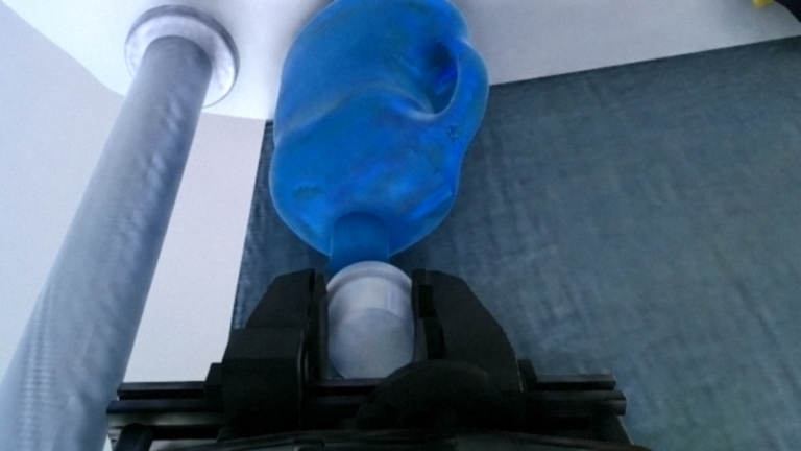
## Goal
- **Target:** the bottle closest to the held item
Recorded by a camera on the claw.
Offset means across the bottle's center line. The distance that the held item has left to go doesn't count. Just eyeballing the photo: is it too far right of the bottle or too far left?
It's too far right.
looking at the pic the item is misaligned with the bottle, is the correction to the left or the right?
to the left
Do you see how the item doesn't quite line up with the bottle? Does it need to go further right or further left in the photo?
It needs to go further left.
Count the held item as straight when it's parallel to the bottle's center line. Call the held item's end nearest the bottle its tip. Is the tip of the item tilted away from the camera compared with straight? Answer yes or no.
yes
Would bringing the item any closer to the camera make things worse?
No
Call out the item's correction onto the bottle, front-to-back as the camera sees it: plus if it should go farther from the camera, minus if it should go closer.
-7.3 mm
